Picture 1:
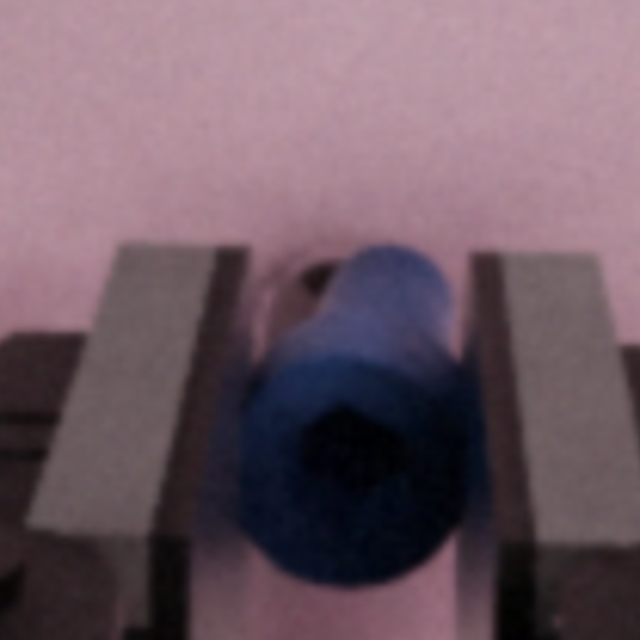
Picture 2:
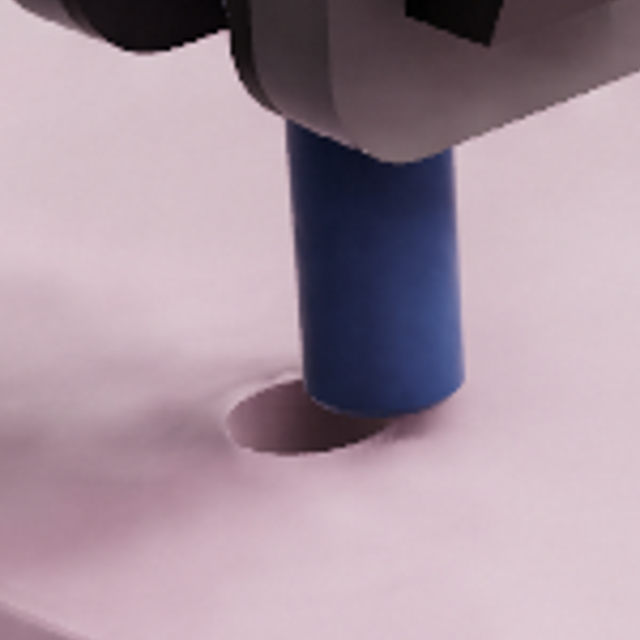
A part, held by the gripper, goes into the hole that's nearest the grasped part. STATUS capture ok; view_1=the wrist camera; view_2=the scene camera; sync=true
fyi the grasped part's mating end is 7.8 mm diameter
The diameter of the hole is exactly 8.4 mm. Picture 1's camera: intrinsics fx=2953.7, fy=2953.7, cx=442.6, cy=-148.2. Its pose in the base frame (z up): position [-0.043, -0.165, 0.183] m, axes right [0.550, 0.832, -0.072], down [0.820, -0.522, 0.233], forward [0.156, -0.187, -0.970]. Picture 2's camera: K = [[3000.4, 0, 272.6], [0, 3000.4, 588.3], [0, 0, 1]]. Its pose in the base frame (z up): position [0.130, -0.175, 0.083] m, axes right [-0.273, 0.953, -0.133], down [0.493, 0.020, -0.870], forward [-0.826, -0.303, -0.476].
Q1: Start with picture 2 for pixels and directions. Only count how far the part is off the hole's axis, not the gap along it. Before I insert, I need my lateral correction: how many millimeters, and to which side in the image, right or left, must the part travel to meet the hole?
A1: 3.6 mm, left

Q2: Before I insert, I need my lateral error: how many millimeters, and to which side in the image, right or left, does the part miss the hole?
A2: 3.6 mm, right

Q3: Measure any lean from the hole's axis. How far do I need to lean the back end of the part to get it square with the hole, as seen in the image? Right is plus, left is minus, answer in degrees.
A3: -4°

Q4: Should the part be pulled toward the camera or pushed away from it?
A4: pushed

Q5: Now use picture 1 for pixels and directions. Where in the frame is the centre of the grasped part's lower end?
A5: (389, 306)

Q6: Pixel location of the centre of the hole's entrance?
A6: (338, 330)

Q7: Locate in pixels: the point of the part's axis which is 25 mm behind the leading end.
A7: (349, 462)

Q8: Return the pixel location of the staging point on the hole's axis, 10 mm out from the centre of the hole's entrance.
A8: (319, 400)

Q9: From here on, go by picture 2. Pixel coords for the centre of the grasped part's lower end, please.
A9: (385, 389)

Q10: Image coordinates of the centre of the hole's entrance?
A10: (312, 412)

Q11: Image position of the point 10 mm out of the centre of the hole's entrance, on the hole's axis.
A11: (285, 221)

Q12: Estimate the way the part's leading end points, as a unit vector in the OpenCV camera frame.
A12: [0.07, 0.89, 0.44]

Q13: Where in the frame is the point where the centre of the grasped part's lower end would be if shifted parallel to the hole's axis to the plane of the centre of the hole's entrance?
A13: (388, 412)

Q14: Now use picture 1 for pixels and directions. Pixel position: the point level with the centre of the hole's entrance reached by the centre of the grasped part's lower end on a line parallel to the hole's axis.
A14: (391, 298)
